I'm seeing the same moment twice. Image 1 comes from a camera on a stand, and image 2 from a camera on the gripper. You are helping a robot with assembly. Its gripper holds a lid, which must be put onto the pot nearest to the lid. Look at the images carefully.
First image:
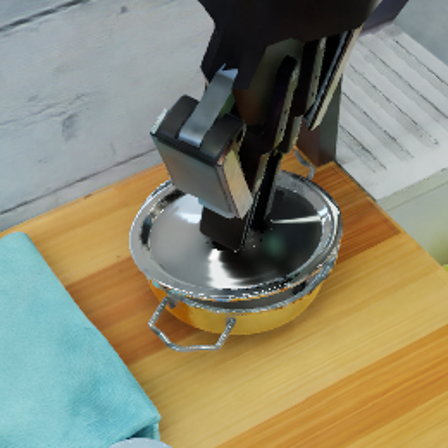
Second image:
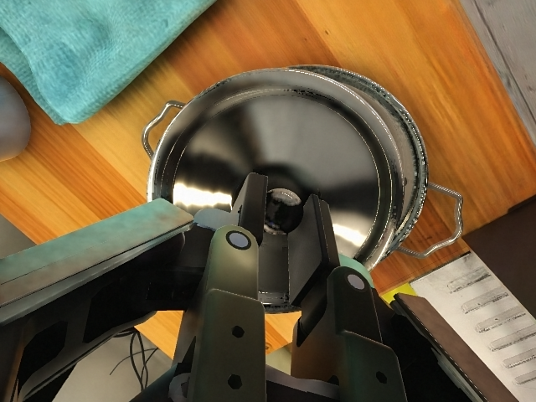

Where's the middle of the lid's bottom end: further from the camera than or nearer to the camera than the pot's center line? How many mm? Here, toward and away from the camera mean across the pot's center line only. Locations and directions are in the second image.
0 mm
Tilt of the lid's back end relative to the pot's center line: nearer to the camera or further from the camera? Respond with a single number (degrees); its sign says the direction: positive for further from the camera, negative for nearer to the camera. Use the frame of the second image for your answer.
-7.3
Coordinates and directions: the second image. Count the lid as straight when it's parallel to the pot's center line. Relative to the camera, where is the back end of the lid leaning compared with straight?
Toward the camera
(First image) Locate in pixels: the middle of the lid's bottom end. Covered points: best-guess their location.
(235, 233)
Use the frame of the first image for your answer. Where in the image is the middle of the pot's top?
(236, 233)
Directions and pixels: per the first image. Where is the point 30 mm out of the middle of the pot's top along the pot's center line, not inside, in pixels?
(238, 188)
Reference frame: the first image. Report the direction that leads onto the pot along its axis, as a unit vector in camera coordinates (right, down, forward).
[0.01, 0.61, 0.79]
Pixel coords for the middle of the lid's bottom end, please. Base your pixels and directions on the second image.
(277, 202)
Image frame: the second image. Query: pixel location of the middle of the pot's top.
(305, 191)
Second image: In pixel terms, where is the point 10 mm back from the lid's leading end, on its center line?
(279, 211)
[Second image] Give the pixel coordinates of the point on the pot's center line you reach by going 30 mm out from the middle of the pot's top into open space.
(306, 226)
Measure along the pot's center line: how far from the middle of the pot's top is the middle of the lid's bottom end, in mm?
11 mm
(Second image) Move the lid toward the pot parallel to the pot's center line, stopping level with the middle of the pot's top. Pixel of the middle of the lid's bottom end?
(278, 190)
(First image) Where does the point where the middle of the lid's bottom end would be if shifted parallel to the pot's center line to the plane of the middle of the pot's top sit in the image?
(234, 250)
